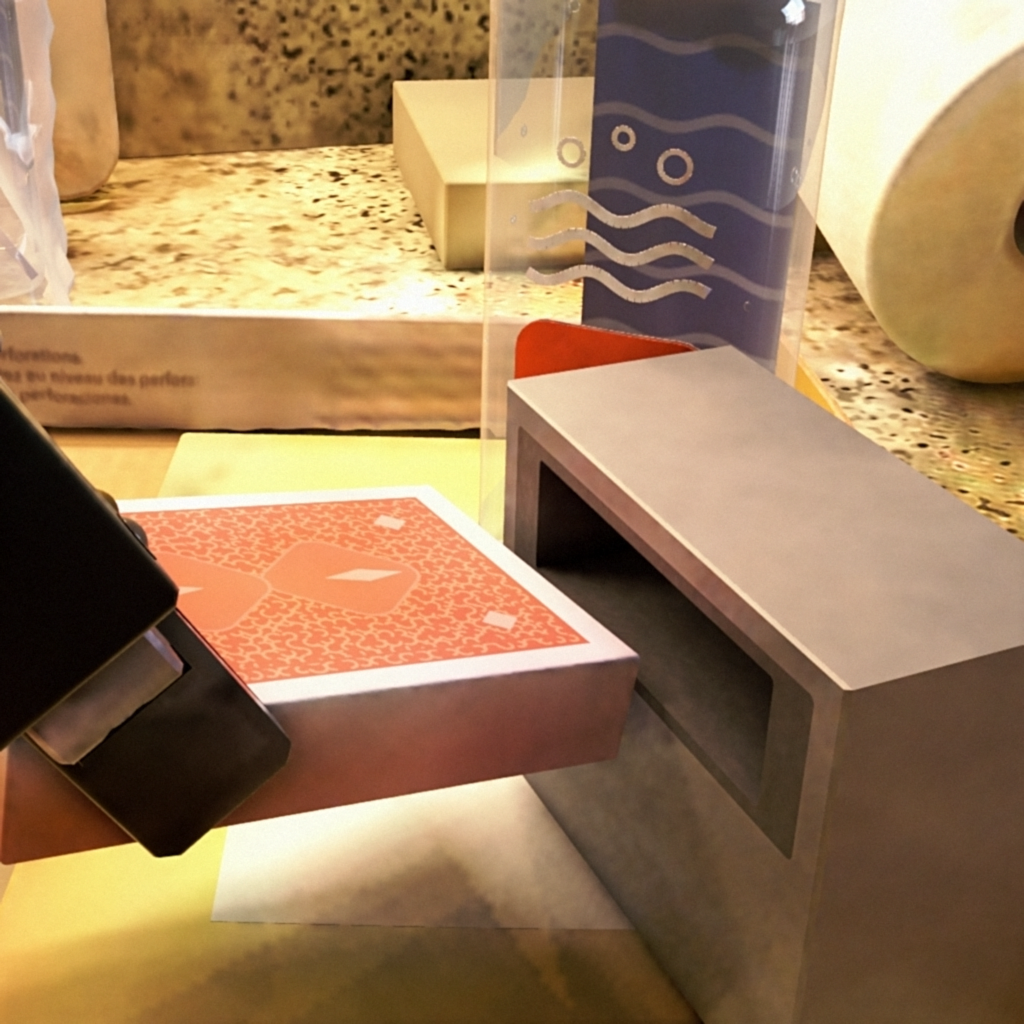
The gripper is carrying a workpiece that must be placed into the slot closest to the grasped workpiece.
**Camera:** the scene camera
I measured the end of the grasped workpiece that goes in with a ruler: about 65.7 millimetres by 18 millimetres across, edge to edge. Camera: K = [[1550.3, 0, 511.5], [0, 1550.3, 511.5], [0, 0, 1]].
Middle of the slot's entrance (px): (638, 615)
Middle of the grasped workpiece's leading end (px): (516, 609)
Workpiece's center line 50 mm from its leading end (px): (232, 640)
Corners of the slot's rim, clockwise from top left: (539, 456), (774, 679), (757, 809), (535, 566)
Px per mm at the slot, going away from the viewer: 3.0
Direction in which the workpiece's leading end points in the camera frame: [0.84, -0.06, 0.54]
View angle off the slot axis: 64 deg
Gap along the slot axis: 5.9 mm
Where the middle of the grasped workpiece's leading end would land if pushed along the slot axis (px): (549, 602)
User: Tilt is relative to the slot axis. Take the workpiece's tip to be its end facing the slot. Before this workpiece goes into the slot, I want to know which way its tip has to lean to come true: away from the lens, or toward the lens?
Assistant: Toward the lens
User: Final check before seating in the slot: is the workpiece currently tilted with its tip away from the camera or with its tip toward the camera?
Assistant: It is tilted with its tip 11° away from the camera.
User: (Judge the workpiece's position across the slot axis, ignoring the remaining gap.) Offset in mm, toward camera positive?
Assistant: -31.5 mm
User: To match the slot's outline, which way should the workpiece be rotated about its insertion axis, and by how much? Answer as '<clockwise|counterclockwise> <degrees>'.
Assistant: clockwise 2
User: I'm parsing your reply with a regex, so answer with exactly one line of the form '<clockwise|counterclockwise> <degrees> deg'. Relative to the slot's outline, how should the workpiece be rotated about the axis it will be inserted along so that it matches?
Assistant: clockwise 2 deg
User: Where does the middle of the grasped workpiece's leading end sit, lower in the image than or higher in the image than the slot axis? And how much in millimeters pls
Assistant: Higher, 5.0 mm
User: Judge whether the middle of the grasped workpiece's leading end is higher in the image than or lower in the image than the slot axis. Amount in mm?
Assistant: Higher, 5.0 mm
